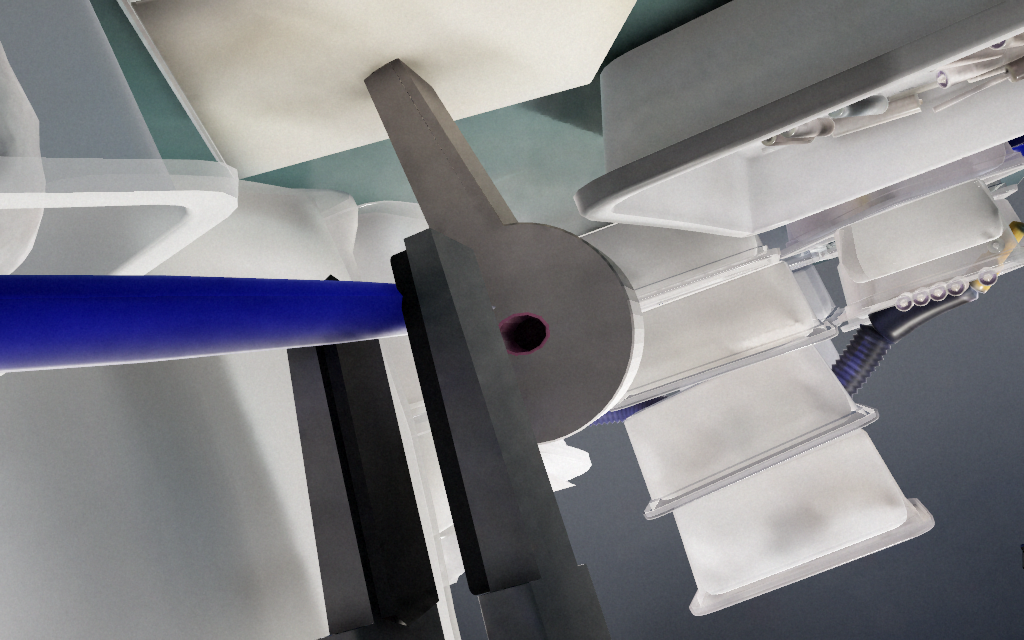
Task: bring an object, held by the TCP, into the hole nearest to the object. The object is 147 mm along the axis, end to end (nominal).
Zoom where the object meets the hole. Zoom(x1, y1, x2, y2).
zoom(450, 240, 590, 380)
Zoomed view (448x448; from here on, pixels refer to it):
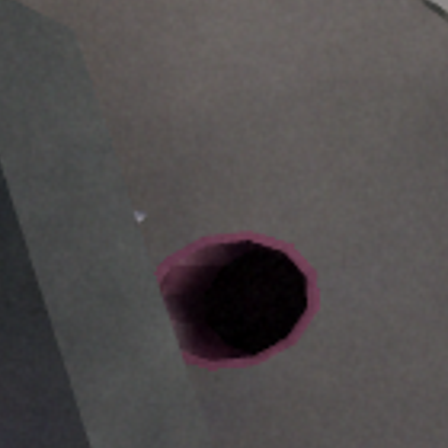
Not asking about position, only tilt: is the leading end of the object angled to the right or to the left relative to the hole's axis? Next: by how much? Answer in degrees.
Hard to tell from this view: probably between 23° left and 18° right. A closer look or another angle would help.
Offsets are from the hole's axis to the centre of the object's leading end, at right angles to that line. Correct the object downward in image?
Yes
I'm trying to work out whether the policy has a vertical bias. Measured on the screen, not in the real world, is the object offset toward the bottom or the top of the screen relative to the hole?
Top
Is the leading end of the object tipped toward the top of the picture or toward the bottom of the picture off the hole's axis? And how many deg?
Can't tell exactly from this view: somewhere between 22° up and 19° down. A closer look or another angle would help.
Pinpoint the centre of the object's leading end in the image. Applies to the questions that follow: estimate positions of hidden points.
[139, 216]
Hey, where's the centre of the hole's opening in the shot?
[229, 300]
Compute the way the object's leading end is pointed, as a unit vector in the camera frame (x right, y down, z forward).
[0.33, -0.03, 0.94]
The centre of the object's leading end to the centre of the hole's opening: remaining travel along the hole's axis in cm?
Hard to tell from nearly end-on: about 2.20 to 4.20 cm. A side view would settle it.
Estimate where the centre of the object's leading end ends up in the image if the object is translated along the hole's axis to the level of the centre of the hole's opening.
[232, 226]
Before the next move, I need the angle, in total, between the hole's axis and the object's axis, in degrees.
7
